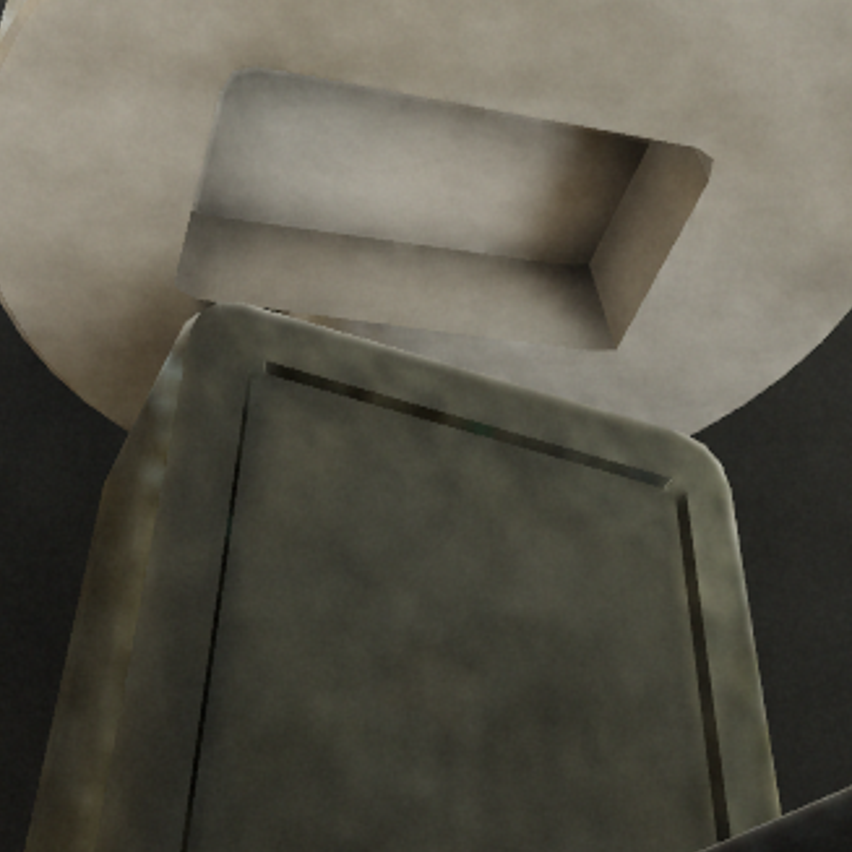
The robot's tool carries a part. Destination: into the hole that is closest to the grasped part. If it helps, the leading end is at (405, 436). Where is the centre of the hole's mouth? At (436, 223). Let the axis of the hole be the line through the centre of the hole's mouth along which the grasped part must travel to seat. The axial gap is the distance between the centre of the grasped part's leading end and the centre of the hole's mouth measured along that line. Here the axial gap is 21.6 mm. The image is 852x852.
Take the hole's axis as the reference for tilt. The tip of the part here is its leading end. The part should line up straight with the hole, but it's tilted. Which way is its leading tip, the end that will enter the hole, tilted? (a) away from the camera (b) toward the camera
b
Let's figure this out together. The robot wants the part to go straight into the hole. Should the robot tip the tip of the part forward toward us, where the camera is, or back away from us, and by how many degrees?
Back away from us, 8 degrees.
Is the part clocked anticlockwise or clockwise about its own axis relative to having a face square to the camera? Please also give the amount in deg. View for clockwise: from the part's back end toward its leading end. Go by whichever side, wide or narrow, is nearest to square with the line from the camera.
Clockwise, 21 degrees
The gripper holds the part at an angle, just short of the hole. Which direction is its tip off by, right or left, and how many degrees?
Right, 8 degrees
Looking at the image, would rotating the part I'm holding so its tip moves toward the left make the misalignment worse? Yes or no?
No
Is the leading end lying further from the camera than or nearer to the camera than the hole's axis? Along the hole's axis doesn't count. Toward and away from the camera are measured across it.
Further
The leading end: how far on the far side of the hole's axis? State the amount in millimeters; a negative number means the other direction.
+6
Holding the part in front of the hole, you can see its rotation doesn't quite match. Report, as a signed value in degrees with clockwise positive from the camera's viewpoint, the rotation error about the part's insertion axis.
+6 degrees
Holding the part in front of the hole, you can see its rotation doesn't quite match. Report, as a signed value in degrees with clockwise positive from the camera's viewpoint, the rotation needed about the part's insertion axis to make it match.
-6 degrees
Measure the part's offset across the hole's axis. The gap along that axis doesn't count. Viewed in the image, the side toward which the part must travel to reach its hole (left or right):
Right
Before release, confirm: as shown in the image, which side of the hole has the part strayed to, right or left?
Left
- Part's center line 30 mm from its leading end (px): (395, 794)
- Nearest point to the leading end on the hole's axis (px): (466, 388)
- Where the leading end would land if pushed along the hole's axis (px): (383, 269)
